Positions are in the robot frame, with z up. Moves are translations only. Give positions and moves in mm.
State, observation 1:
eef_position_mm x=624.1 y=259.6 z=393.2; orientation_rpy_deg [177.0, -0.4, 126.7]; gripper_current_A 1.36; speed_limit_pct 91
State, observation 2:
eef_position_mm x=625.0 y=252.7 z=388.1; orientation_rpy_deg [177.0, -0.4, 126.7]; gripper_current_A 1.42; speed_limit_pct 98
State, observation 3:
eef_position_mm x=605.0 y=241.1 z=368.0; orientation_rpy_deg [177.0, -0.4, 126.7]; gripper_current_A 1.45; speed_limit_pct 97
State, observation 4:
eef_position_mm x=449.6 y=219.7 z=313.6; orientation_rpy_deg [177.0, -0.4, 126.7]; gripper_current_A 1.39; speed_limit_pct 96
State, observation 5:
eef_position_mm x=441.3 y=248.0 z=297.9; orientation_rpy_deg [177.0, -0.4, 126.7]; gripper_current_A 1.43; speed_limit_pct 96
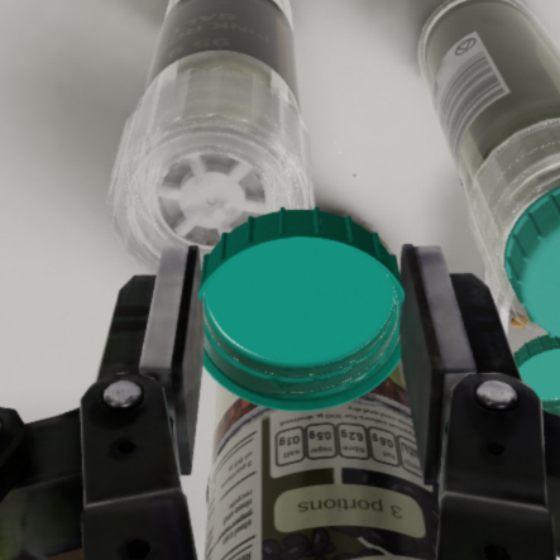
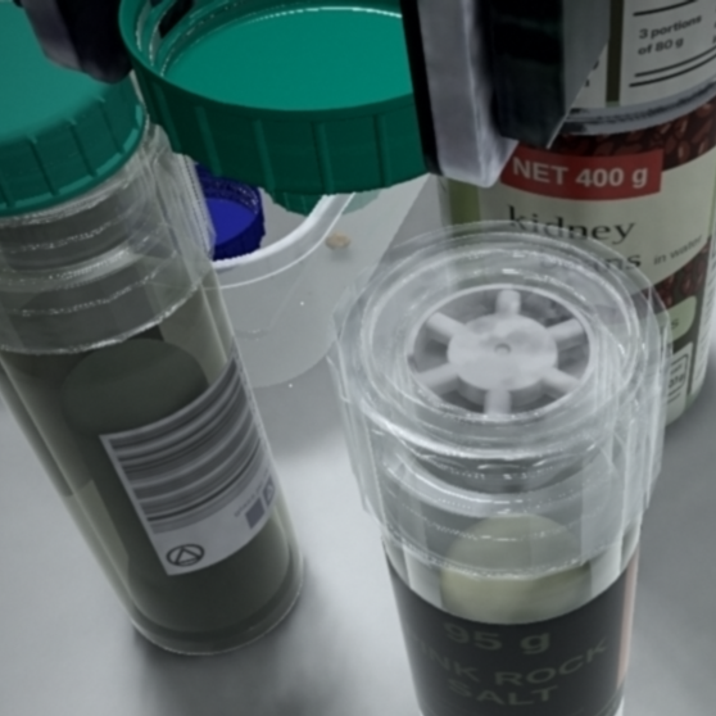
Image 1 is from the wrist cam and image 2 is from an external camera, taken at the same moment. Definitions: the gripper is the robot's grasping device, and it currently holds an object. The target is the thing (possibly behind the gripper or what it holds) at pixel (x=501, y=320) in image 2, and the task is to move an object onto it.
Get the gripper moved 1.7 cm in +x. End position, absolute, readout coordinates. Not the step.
x=458.3 y=248.0 z=297.9
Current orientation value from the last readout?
[177.0, -0.4, 126.7]
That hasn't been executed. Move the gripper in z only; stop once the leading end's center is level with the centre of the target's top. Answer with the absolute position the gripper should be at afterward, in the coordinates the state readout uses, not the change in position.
x=441.3 y=248.0 z=267.2
